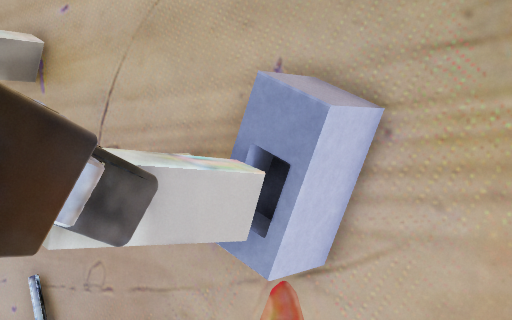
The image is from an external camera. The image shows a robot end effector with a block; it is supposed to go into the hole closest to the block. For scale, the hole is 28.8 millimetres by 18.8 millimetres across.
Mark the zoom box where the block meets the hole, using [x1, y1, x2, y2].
[110, 90, 340, 320]
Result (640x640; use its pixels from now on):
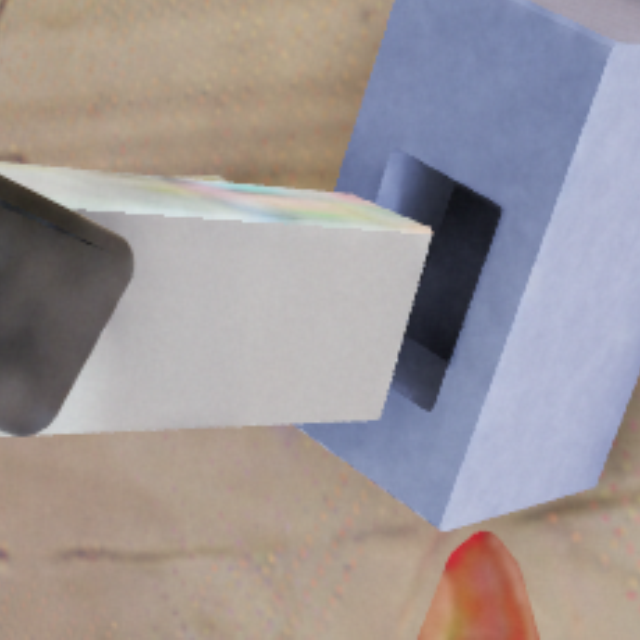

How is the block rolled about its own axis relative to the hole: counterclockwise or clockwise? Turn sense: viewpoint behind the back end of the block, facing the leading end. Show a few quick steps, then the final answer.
Across its leading end, its midline runs from [340, 399] to [392, 210]
Matched to the hole, that would run from [332, 393] to [401, 215]
So it's rolled about 7° counterclockwise
Answer: counterclockwise

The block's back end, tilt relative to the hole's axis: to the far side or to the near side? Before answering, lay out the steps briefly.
If it were straight, the block would be seen about 41° from end-on
It's seen about 43° from end-on
Its back end leans 43 - 41 = 2° to the far side, so its leading end points to the near side
Answer: far side

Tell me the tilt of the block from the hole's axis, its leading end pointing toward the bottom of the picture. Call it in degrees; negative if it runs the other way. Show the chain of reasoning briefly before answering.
Leading end at [366, 305]
30 mm back along its center line: [184, 299]
If it were straight, that would be at [192, 328]
The difference has a component of 29.7 px toward the top of the picture
At about 8.97 px/mm, that's 29.7 / 8.97 = 3.3 mm
Its back end leans asin(3.3 / 30) = 6° that way, so its leading end points toward the bottom of the picture
Answer: 6

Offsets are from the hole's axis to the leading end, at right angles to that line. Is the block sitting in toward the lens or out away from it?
out

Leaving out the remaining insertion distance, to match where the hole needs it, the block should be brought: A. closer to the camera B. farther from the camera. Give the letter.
A

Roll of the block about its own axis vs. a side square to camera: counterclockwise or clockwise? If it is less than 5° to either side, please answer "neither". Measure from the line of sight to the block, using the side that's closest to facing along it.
clockwise
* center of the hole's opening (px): [412, 279]
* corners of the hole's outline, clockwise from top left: [393, 145], [504, 207], [431, 414], [328, 345]
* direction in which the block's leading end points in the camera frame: [0.66, 0.07, 0.75]
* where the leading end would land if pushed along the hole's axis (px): [400, 301]
